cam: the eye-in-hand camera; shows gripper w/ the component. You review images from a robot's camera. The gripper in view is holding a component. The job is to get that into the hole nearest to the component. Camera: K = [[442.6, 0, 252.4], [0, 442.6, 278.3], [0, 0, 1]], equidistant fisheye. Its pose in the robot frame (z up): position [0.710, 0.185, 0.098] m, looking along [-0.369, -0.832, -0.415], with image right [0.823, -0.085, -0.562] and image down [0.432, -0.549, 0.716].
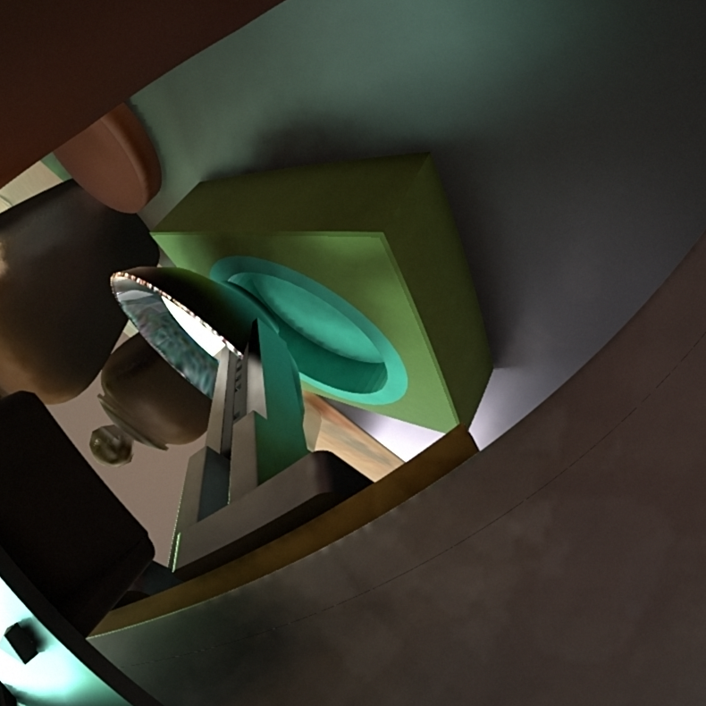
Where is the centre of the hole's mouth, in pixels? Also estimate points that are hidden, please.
[302, 339]
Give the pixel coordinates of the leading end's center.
[246, 309]
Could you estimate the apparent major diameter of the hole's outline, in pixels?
188 px
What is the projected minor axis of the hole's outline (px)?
73 px
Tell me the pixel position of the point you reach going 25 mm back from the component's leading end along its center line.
[203, 359]
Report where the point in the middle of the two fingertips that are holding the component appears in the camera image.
[253, 347]
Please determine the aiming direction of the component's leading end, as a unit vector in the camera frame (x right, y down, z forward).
[0.60, -0.68, 0.41]
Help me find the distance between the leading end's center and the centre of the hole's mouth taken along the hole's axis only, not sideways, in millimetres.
5.9 mm
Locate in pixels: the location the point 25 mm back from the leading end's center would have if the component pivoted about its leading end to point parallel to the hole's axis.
[206, 362]
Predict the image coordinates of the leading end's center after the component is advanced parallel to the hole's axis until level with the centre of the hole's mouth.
[255, 297]
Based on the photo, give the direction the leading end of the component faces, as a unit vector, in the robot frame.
[0.05, -0.02, -1.00]
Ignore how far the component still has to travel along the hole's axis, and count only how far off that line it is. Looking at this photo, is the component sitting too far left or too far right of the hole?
It's sitting too far left.
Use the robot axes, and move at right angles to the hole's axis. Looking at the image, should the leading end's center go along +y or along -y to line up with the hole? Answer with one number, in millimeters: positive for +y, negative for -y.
-13.7
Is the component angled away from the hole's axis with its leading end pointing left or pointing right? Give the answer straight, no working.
Right
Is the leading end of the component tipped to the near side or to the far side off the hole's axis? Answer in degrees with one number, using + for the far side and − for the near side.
0
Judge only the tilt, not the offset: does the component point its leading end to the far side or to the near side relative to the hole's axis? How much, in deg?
0°
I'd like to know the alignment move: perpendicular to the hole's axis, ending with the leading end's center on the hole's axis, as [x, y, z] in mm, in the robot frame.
[20.3, -13.7, 0.0]
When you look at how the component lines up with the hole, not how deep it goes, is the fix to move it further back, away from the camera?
Yes
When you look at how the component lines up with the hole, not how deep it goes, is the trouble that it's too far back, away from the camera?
No
